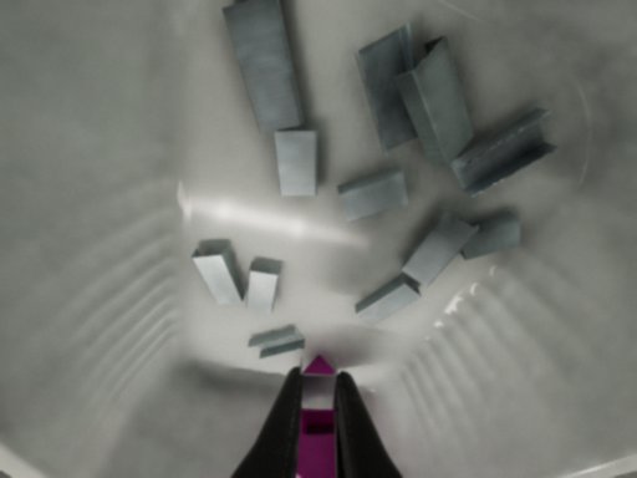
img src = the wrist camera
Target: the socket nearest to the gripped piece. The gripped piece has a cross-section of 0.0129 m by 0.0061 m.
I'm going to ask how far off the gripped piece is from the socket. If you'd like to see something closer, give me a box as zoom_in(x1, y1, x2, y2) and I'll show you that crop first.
zoom_in(240, 320, 390, 470)
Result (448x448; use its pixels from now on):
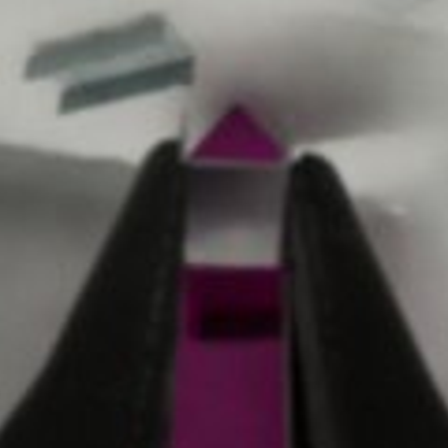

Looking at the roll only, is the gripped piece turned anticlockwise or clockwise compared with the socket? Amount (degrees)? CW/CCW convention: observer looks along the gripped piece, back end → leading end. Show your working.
Across its leading end, its midline runs from [185, 238] to [279, 241]
Matched to the socket, that would run from [185, 239] to [279, 240]
So it's rolled about 1° clockwise
So: 1° clockwise

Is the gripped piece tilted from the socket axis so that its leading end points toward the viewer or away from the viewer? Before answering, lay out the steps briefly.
If it were straight, the gripped piece would be seen about 22° from end-on
It's seen about 20° from end-on
Its back end leans 22 - 20 = 2° toward the viewer, so its leading end points away from the viewer
So: away

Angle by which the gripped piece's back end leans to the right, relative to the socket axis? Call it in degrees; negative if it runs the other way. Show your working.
Leading end at [232, 239]
20 mm back along its center line: [235, 173]
If it were straight, that would be at [219, 170]
The difference has a component of 14.9 px to the right
At about 8.26 px/mm, that's 14.9 / 8.26 = 1.8 mm
Its back end leans asin(1.8 / 20) = 5° that way, so its leading end points to the left
So: 5

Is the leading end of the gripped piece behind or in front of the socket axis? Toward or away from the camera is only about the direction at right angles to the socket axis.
in front

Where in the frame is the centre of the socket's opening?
[235, 304]

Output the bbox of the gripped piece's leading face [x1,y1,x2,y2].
[184, 214, 280, 266]

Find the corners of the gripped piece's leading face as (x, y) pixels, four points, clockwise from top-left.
[187, 214], [278, 216], [280, 266], [184, 264]

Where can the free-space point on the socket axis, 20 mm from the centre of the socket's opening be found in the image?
[224, 254]

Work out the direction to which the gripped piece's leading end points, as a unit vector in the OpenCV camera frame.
[-0.02, 0.81, 0.59]

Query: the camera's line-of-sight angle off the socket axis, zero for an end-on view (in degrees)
18

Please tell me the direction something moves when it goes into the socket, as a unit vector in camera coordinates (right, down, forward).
[0.08, 0.82, 0.57]

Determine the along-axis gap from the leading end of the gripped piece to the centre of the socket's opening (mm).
32.3

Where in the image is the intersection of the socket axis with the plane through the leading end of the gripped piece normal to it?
[217, 218]

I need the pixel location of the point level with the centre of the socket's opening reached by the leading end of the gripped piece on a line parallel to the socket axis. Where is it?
[248, 324]

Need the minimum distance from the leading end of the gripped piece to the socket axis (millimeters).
3.5
